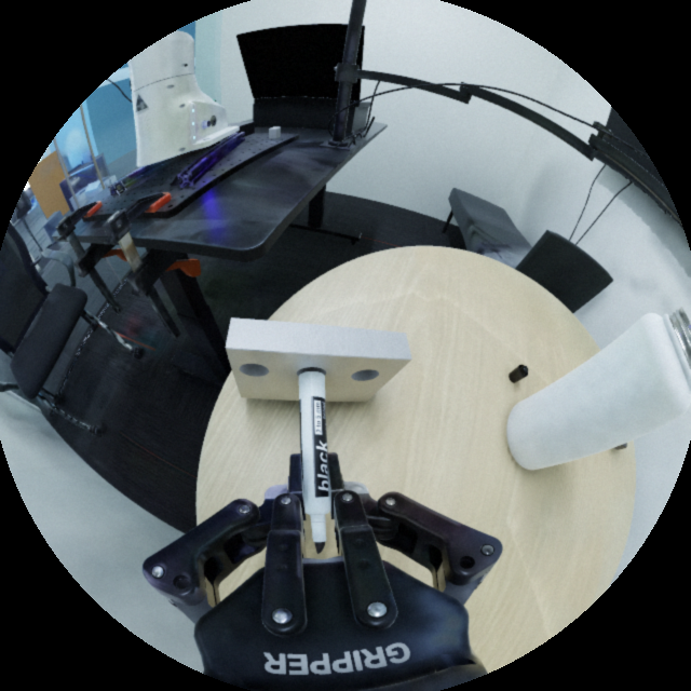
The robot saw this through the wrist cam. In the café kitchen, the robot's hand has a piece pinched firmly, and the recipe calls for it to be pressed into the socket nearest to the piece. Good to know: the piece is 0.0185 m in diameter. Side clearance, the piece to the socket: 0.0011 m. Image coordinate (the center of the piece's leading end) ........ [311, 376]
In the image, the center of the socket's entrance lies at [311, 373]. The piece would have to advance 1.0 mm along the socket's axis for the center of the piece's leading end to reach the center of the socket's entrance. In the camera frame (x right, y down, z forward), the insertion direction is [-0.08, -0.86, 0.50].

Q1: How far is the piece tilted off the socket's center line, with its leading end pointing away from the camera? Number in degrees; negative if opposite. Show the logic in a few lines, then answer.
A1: If it were straight, the piece would be seen about 67° from end-on
It's seen about 66° from end-on
Its tail end leans 67 - 66 = 1° closer to the camera, so its leading end points farther from the camera
Answer: 1

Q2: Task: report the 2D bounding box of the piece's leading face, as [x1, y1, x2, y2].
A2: [298, 370, 324, 381]

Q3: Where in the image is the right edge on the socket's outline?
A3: [326, 373]

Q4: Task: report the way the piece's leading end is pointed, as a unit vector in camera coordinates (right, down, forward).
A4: [-0.07, -0.86, 0.51]

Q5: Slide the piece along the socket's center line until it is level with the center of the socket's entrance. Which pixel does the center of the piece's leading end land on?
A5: [311, 375]

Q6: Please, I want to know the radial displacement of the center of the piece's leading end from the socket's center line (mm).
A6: 3.0 mm
